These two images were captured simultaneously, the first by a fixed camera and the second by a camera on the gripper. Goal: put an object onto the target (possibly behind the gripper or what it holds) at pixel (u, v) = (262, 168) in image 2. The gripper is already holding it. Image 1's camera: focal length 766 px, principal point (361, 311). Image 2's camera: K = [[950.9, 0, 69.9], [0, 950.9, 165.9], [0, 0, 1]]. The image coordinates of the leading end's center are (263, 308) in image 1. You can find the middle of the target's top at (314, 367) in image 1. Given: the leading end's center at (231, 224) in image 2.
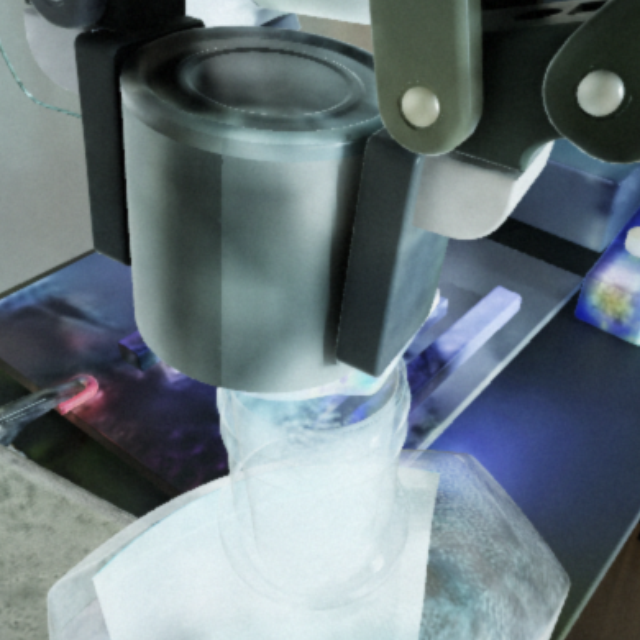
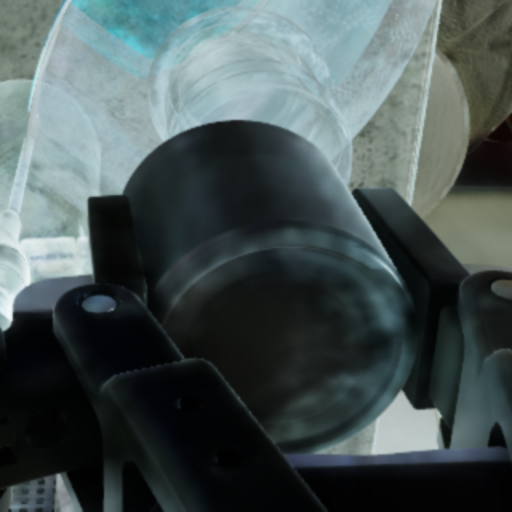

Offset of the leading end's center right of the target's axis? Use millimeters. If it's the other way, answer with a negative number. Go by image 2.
-8.4
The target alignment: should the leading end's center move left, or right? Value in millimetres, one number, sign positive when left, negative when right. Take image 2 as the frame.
-8.4
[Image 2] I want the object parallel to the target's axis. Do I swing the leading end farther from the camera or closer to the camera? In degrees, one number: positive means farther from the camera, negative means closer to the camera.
0
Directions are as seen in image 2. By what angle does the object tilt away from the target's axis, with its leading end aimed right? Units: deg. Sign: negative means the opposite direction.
-4
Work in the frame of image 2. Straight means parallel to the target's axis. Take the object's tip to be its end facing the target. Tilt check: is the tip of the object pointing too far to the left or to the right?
left
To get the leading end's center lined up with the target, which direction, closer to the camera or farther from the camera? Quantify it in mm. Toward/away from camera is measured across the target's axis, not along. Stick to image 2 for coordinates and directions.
2.5 mm closer
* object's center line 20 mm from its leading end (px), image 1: (267, 209)
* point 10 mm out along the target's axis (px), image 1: (314, 325)
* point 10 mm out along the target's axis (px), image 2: (270, 190)
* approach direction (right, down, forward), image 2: [0.05, -0.41, 0.91]
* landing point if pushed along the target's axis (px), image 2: (224, 191)
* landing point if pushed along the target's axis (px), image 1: (266, 369)
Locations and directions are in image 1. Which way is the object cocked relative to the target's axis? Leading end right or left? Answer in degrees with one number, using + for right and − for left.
-4
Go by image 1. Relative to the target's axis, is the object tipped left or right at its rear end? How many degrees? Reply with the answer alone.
4 degrees right
